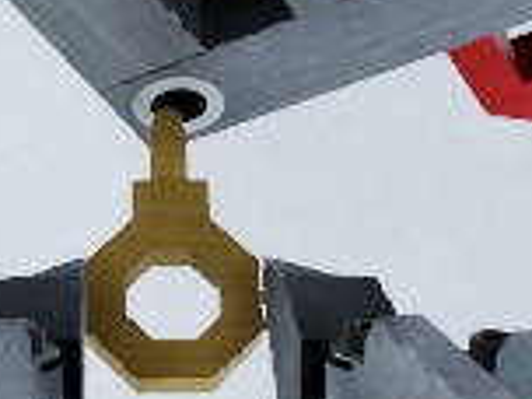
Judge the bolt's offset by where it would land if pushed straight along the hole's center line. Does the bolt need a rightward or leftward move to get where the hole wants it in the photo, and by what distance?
Rightward, 2.0 mm
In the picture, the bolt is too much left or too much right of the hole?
Too much left
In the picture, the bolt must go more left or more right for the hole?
More right
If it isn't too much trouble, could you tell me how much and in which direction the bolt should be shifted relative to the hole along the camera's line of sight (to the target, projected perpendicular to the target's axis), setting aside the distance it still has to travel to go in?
2.8 mm away from the camera
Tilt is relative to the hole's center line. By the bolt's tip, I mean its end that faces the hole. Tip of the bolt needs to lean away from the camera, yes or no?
Yes
